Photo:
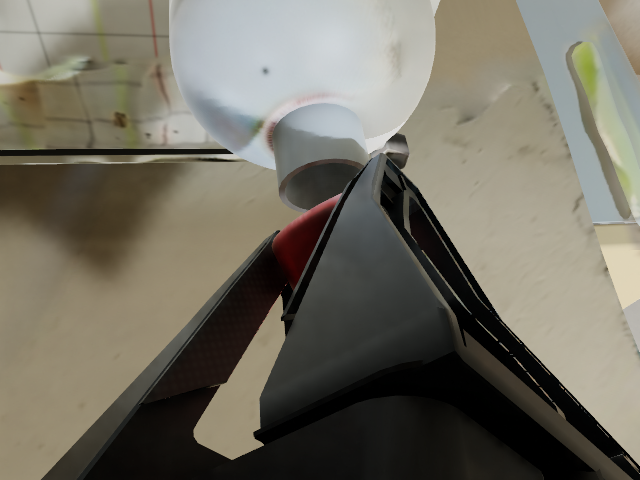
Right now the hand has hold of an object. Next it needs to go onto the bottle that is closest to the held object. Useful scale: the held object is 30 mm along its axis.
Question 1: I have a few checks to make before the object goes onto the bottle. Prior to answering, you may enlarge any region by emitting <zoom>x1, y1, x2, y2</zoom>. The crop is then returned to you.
<zoom>160, 80, 420, 340</zoom>
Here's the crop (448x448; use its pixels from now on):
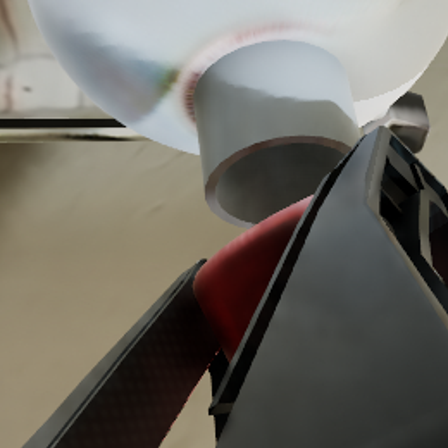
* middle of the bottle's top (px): [286, 187]
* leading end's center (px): [289, 230]
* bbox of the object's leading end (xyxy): [187, 169, 388, 286]
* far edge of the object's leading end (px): [283, 256]
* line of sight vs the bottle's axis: 56°
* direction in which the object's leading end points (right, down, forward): [-0.47, -0.87, 0.17]
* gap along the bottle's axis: 11.2 mm
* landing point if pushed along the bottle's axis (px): [277, 157]
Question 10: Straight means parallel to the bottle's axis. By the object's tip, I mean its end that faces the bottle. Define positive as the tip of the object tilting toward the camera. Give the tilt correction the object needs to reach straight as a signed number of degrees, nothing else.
-19
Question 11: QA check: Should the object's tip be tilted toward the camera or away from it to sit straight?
The tip should be tilted 19° away from the camera.
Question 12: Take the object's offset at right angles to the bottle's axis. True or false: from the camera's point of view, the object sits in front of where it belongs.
True
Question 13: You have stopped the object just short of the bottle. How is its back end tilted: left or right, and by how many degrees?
Right, 19°
